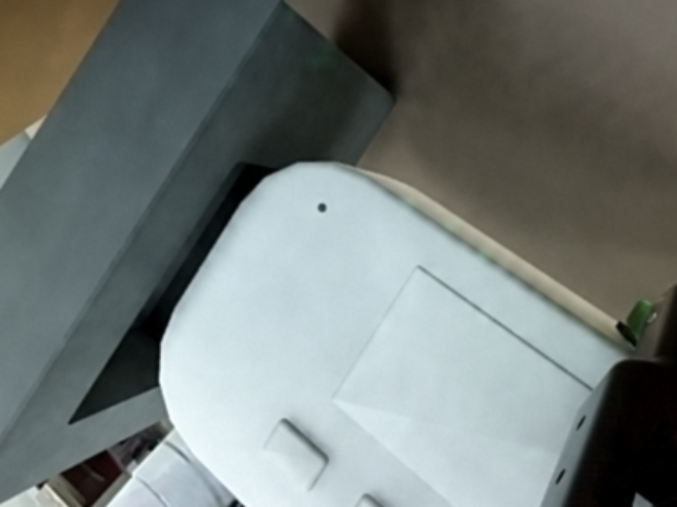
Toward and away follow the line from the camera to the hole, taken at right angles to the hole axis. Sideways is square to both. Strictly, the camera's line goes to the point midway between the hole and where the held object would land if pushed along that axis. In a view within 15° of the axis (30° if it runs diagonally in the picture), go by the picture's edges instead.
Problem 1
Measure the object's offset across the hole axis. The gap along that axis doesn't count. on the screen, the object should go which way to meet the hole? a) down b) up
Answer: a
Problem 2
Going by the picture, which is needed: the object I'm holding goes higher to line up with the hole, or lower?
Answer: lower
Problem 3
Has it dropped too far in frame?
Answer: No
